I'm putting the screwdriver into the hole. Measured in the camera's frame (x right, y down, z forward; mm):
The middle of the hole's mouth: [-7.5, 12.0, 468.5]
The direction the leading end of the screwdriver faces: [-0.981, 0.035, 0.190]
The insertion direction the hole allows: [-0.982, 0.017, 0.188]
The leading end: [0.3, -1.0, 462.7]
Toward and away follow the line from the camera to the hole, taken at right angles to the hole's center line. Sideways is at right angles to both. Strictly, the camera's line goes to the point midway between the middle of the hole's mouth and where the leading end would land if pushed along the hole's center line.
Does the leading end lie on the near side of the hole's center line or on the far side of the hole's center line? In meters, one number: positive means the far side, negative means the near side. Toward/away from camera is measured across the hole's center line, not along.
-0.0043

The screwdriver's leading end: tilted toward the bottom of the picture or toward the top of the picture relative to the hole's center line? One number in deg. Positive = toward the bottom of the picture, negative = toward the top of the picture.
1

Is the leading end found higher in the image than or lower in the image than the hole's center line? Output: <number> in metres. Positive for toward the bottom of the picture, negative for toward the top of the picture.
-0.0128

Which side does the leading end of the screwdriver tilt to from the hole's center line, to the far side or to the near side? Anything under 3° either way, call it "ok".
ok
